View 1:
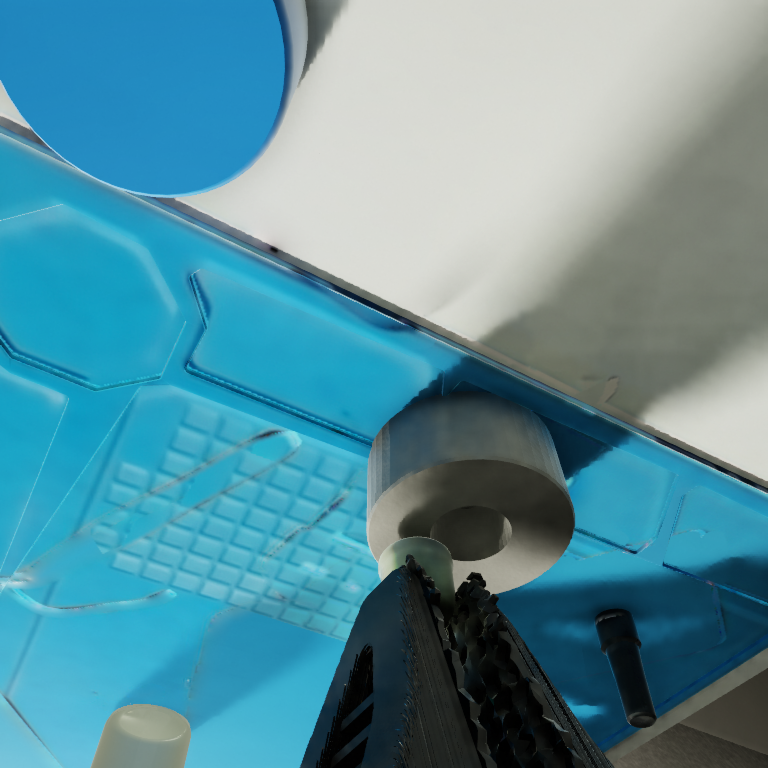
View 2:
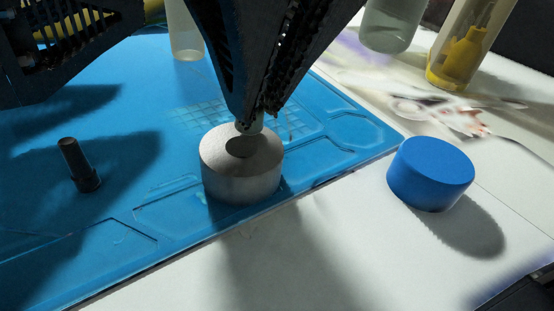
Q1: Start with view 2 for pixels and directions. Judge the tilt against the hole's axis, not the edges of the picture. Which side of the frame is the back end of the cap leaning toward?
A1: Right

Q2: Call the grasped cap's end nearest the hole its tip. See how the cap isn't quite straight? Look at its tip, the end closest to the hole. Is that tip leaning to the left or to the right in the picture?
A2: Left

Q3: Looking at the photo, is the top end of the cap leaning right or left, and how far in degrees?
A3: Right, 2.7°

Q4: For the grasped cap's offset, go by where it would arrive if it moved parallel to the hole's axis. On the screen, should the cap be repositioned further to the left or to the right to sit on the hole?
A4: It should be repositioned further to the left.

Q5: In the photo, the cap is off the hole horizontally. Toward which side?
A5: The right side

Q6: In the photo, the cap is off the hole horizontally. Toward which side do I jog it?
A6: The left side

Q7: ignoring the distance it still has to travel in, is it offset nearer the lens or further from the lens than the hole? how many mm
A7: further from the lens, 11.3 mm

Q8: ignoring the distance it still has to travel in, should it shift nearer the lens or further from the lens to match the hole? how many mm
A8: nearer the lens, 11.3 mm

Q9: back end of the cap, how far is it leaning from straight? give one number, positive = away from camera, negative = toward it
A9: -4.1°

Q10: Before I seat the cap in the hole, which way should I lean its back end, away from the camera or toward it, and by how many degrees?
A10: Away from the camera, by 4.1 degrees.
